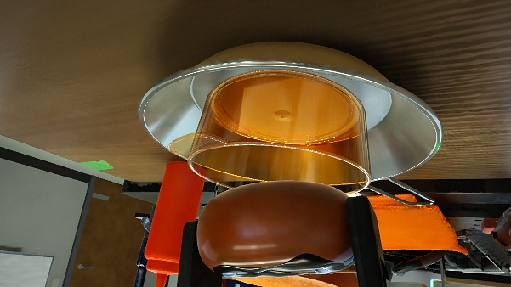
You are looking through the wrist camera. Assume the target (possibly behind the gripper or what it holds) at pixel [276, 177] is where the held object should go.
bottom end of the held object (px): (280, 197)
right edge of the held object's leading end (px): (342, 196)
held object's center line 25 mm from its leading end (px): (282, 264)
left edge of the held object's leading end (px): (218, 198)
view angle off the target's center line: 74.4 degrees
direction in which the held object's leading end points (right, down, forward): [-0.01, -0.94, 0.33]
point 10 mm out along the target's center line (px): (274, 198)
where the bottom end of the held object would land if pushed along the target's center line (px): (284, 159)

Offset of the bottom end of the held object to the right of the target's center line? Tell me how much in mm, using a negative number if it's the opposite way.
2

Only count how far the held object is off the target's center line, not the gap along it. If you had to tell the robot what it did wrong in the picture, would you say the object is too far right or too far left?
I'd say it's too far right.

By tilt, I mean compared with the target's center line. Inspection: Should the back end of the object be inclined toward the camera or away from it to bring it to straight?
The back end should be inclined 4.5° away from the camera.

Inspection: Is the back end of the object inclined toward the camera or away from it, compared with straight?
The back end is inclined 4.5° toward the camera.

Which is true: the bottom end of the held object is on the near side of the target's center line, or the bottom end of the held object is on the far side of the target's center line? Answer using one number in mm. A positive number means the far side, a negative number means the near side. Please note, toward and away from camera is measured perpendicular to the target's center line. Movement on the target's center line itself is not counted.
-28

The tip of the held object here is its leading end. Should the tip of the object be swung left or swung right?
It should be swung right.
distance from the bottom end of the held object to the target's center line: 28 mm
